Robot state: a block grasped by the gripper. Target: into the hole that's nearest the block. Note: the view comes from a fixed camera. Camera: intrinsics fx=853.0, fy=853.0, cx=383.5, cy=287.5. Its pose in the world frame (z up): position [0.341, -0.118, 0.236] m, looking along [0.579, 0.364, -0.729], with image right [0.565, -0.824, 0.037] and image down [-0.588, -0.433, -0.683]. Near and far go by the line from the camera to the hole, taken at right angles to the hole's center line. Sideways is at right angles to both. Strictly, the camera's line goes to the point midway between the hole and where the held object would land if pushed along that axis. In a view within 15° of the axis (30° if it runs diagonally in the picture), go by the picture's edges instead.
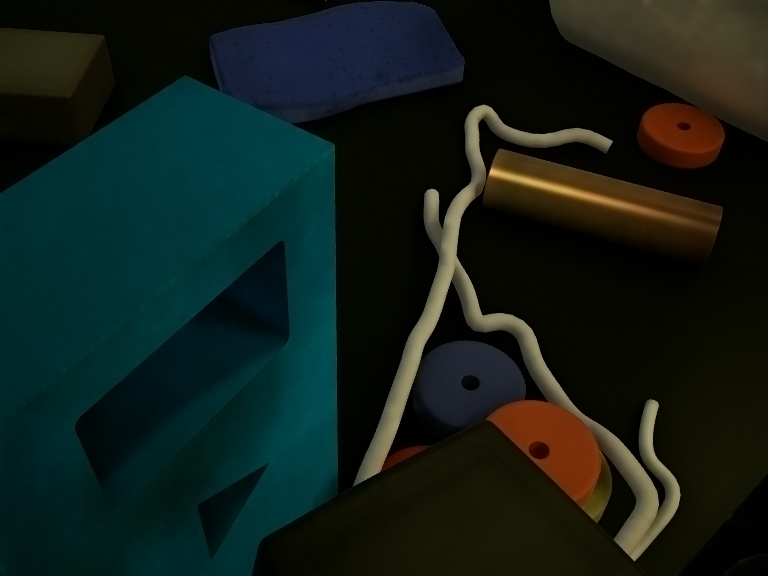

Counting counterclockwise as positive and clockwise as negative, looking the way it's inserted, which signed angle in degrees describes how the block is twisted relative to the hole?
-13°
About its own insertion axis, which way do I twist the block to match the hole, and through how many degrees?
Counterclockwise, through 13 degrees.
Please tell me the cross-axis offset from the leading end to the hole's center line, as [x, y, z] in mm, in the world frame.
[3.3, 0.0, 6.5]
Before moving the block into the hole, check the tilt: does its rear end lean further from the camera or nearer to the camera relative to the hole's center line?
nearer
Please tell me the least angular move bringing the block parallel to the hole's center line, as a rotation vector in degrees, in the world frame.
[-1, 0, 18]
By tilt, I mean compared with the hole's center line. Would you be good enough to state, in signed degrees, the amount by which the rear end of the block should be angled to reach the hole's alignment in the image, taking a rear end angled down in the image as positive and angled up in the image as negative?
-17°
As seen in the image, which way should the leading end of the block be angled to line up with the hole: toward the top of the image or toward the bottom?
bottom
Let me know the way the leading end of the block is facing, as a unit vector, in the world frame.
[0.31, 0.95, 0.02]
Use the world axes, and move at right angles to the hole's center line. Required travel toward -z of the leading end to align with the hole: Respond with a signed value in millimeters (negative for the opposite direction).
-6.5
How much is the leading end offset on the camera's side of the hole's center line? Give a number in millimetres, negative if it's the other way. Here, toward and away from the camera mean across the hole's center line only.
-4.5
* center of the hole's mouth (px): x=199, y=374
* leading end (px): x=363, y=518
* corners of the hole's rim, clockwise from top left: x=73, y=422, x=284, y=237, x=291, y=339, x=112, y=517
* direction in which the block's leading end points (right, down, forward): [-0.61, -0.60, 0.51]
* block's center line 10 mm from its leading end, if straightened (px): x=412, y=549
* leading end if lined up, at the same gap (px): x=375, y=485
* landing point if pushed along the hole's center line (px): x=192, y=406
